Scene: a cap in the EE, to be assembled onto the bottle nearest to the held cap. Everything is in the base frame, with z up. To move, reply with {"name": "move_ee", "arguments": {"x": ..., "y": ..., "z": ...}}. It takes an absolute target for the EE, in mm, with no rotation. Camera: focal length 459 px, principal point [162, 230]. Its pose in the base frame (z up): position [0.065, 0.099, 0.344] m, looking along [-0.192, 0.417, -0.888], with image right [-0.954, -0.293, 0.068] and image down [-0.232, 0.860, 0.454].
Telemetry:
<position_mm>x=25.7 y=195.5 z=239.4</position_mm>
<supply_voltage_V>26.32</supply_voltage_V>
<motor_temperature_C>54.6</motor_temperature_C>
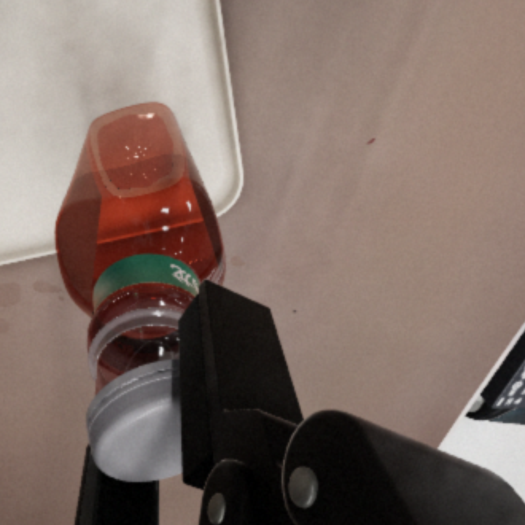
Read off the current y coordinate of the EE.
195.5 mm

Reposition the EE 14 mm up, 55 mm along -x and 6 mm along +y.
{"name": "move_ee", "arguments": {"x": -29.3, "y": 201.5, "z": 253.4}}

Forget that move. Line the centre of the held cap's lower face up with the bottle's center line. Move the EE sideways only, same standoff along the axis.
{"name": "move_ee", "arguments": {"x": 25.1, "y": 198.8, "z": 239.4}}
